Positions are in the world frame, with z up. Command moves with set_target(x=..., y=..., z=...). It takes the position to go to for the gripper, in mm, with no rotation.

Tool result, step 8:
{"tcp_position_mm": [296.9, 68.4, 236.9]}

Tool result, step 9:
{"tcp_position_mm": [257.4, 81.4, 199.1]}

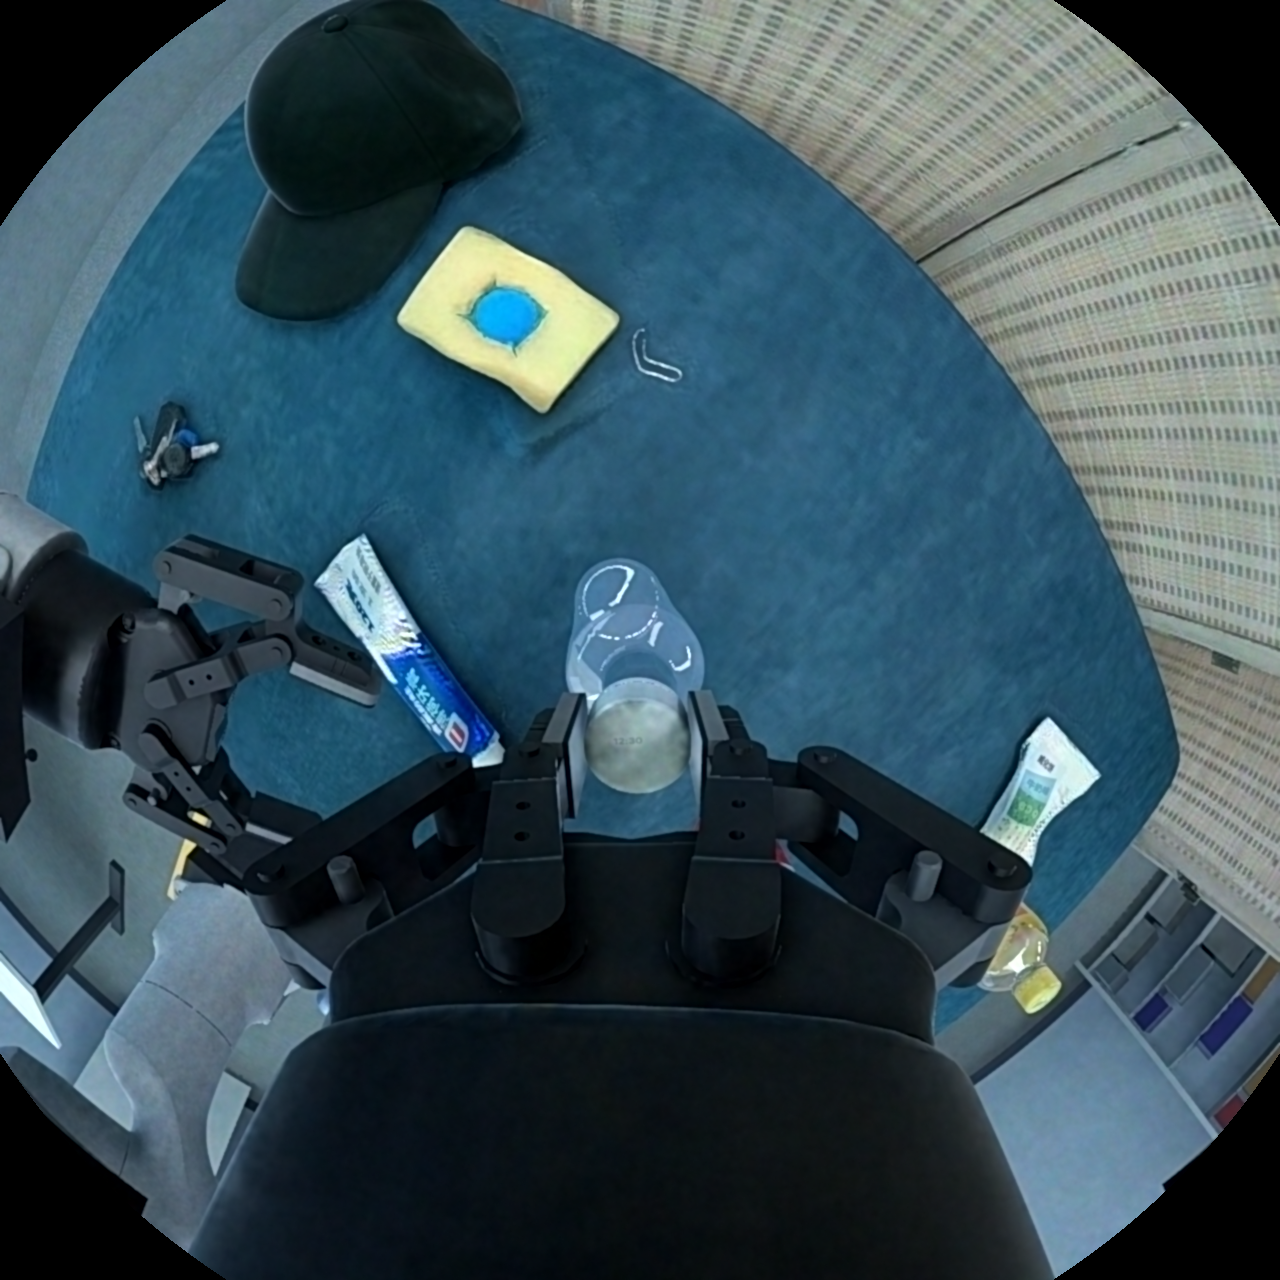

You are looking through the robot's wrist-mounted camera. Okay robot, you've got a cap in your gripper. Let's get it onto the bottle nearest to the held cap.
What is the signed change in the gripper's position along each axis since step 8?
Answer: [-39.5, 13.0, -37.8]

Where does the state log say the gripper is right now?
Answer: [257.4, 81.4, 199.1]

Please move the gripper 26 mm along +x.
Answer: set_target(x=283.4, y=81.4, z=199.1)
